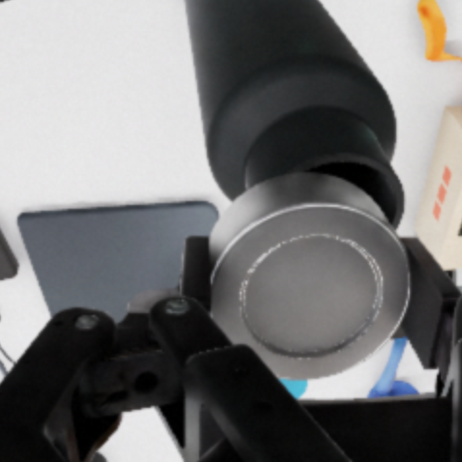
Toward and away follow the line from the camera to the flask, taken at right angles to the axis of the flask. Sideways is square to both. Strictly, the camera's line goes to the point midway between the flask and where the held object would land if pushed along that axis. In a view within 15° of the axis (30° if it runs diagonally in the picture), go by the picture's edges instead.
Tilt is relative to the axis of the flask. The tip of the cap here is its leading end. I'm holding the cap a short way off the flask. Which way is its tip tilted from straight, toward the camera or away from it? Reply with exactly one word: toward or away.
away
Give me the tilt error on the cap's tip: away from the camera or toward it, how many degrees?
Away from the camera, 16°
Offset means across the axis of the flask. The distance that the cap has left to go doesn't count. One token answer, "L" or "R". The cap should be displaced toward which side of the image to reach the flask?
R
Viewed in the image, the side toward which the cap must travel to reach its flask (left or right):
Right
